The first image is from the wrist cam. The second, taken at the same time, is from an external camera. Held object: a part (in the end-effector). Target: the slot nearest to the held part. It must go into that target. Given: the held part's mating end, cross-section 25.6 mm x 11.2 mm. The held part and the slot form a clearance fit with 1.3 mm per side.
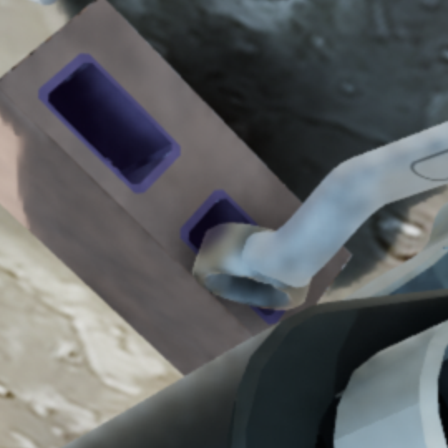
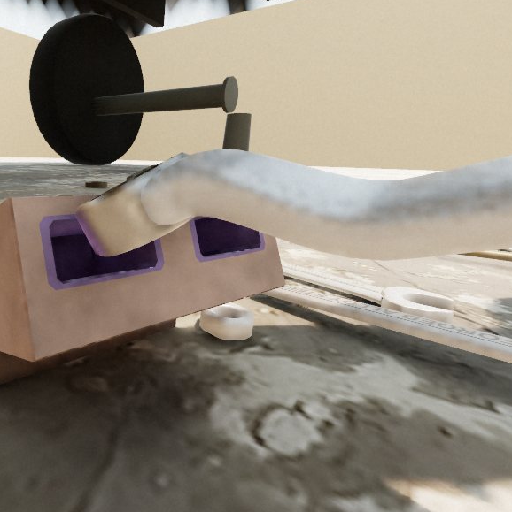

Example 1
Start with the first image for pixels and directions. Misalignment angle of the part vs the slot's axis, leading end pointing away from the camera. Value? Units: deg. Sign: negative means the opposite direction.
0
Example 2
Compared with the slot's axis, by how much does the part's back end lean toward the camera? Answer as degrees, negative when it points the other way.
0
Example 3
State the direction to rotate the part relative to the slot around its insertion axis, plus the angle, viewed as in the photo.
clockwise, 22°
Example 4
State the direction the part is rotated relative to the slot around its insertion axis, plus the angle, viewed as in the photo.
counterclockwise, 22°
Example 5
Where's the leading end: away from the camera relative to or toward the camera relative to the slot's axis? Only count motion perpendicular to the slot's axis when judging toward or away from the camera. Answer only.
toward
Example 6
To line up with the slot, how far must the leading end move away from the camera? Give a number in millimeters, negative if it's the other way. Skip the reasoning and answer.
6
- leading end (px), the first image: (228, 275)
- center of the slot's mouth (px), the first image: (245, 256)
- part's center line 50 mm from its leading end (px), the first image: (344, 239)
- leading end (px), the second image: (106, 217)
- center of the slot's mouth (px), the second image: (108, 245)
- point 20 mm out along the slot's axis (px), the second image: (167, 230)
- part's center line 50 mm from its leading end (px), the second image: (338, 131)
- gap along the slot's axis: 1 mm
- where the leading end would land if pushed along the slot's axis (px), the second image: (105, 218)
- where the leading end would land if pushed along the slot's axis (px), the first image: (227, 275)
